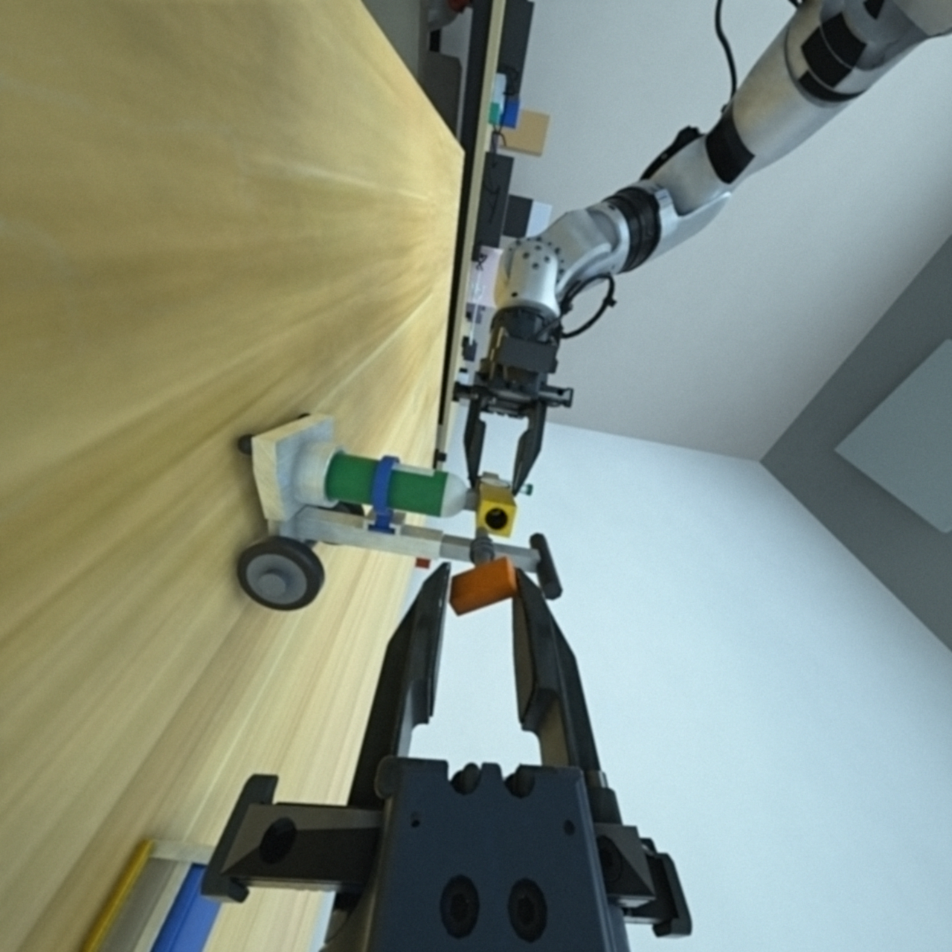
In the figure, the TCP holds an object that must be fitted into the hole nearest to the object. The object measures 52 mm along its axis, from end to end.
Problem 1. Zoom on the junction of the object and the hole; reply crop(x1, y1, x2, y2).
crop(430, 470, 530, 570)
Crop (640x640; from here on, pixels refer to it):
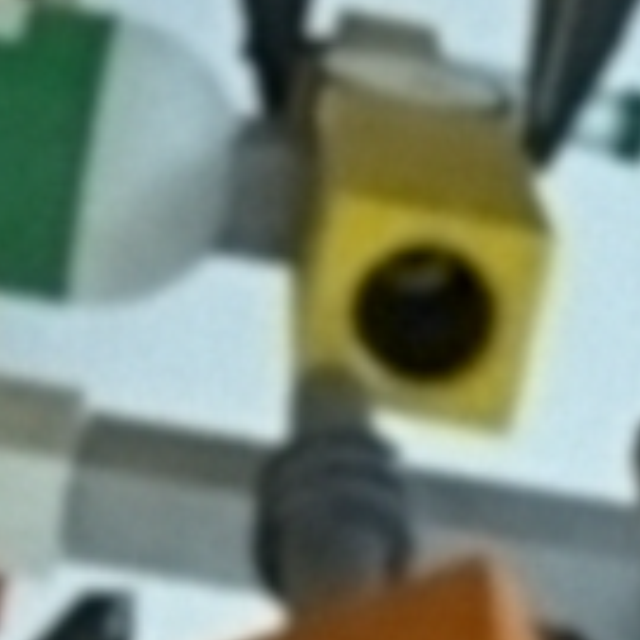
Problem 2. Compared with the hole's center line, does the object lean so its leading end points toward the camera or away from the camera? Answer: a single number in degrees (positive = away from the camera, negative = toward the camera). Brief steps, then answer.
Leading end at [330, 372]
30 mm back along its center line: [333, 602]
If it were straight, that would be at [334, 528]
The difference has a component of 77.2 px away from the camera
At about 13.78 px/mm, that's 77.2 / 13.78 = 5.6 mm
Its back end leans asin(5.6 / 30) = 11° that way, so its leading end points toward the camera
=> -11
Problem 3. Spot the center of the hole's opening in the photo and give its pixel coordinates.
[424, 317]
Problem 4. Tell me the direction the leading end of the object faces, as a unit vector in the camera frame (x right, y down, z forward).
[0.01, -0.38, 0.93]
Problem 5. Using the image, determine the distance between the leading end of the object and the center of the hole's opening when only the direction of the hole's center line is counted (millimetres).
13.5 mm
